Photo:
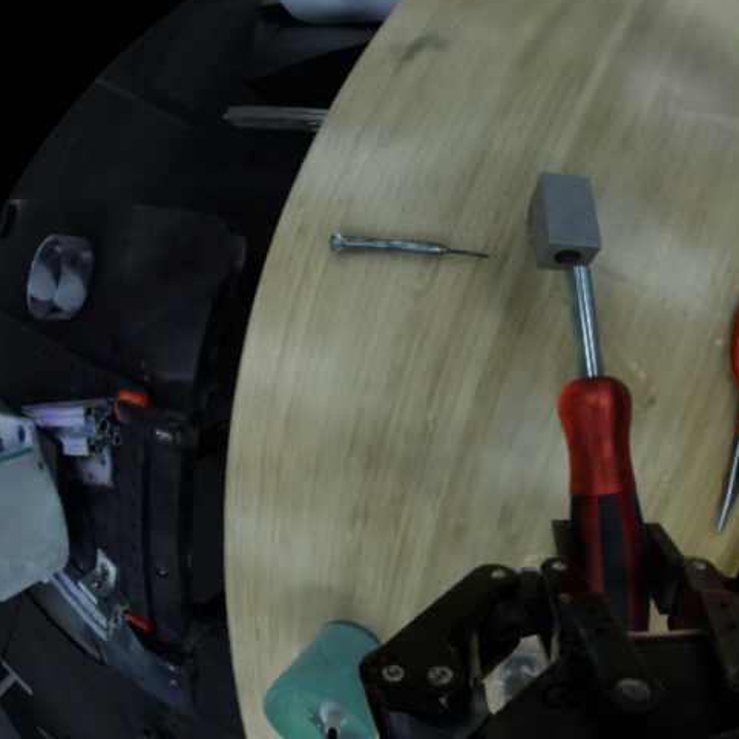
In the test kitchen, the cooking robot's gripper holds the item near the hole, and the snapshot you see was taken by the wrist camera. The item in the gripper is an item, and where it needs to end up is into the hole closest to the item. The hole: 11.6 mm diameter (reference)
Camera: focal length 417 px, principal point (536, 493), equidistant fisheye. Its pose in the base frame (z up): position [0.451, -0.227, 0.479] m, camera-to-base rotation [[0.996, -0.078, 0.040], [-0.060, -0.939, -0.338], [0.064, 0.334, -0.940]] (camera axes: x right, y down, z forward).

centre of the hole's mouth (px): (567, 257)
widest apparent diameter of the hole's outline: 28 px
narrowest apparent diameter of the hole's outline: 14 px
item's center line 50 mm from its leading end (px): (591, 384)
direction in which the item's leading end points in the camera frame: [-0.09, -0.99, -0.04]
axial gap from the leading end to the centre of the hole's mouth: 3.4 mm
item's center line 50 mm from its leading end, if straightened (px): (590, 383)
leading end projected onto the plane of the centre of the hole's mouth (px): (576, 264)

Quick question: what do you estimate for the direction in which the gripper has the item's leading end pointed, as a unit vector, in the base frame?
[-0.02, 0.95, -0.30]

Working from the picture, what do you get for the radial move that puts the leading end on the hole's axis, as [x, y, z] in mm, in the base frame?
[-4.3, 2.0, 5.7]

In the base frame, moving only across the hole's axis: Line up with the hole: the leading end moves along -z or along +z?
+z

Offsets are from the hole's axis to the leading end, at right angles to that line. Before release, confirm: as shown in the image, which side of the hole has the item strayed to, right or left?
Right

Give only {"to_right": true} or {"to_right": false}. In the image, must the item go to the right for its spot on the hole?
{"to_right": false}

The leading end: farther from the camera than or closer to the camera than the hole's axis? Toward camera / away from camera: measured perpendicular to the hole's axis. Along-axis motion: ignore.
farther

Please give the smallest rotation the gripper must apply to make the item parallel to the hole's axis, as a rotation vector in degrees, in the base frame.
[-2, 0, -1]

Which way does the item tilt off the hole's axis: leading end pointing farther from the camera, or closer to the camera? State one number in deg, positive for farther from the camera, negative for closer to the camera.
-2

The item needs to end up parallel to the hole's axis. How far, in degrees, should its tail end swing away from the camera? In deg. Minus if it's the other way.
-2
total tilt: 2°
